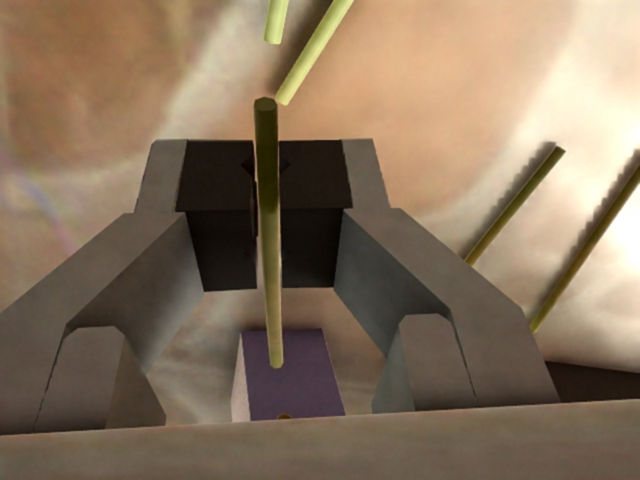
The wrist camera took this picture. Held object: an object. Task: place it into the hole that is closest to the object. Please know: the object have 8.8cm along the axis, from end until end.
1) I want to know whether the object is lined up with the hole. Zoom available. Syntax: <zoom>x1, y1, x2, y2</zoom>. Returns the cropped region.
<zoom>150, 260, 350, 460</zoom>
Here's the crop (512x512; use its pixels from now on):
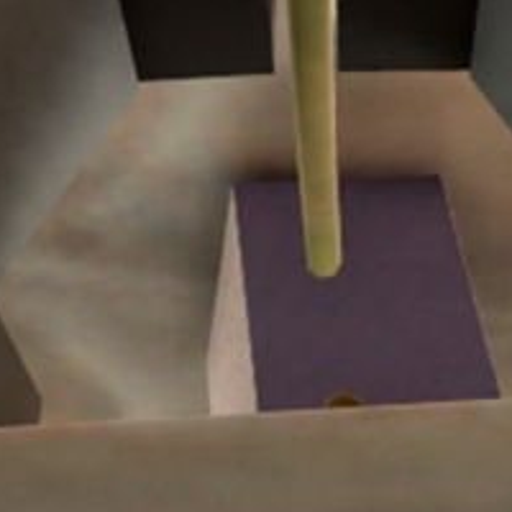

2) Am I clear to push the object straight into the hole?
Not yet. Tilt the object's rear end 6° right and 14° to the far side, pivoting on its leading end. Move the object 7.0 mm right and 2.3 mm to the far side. Then push it straight in.
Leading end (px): [324, 262]
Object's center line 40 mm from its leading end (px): [315, 70]
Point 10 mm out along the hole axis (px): [357, 369]
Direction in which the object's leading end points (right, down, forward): [-0.05, 0.62, 0.78]
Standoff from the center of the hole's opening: 32.5 mm
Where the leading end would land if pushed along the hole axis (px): [289, 413]
